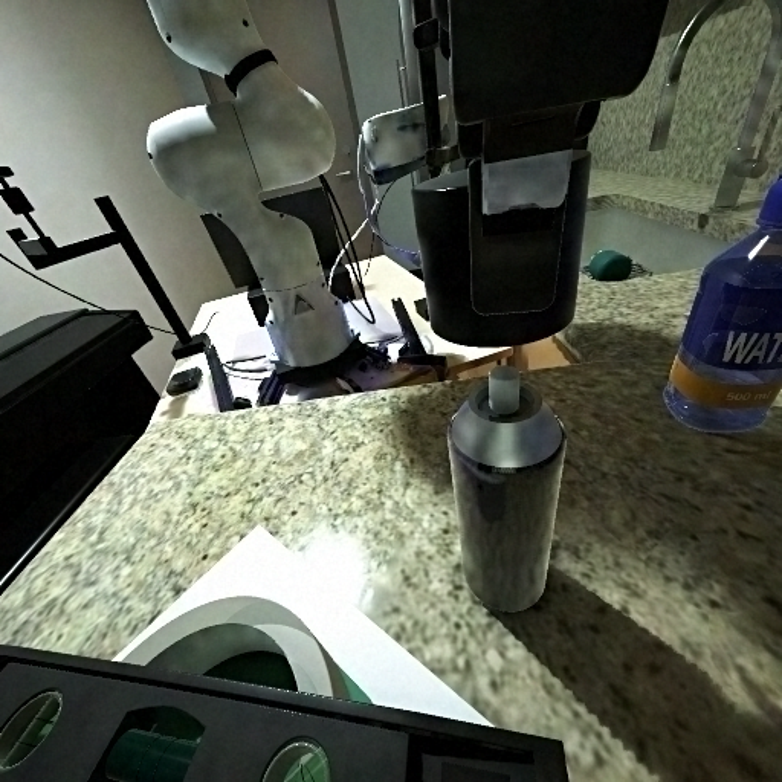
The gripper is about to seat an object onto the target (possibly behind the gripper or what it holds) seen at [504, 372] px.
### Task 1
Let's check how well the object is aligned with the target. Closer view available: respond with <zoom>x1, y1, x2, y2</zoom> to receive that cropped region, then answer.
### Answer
<zoom>390, 220, 610, 440</zoom>
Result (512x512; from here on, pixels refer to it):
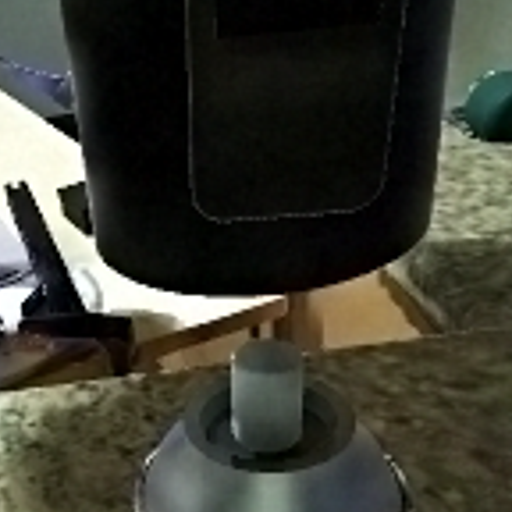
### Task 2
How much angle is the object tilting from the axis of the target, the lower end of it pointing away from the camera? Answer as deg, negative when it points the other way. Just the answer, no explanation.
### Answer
0
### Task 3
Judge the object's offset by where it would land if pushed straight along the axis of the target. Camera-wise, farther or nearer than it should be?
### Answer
Farther
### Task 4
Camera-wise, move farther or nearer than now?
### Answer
Nearer
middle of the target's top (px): (267, 354)
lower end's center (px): (253, 219)
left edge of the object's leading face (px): (96, 231)
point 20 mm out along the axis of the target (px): (267, 249)
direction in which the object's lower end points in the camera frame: [0.19, 0.80, 0.56]
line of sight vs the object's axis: 65°
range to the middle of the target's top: 14.7 cm
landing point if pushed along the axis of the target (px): (253, 339)
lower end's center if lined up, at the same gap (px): (267, 231)
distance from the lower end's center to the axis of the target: 5.3 mm
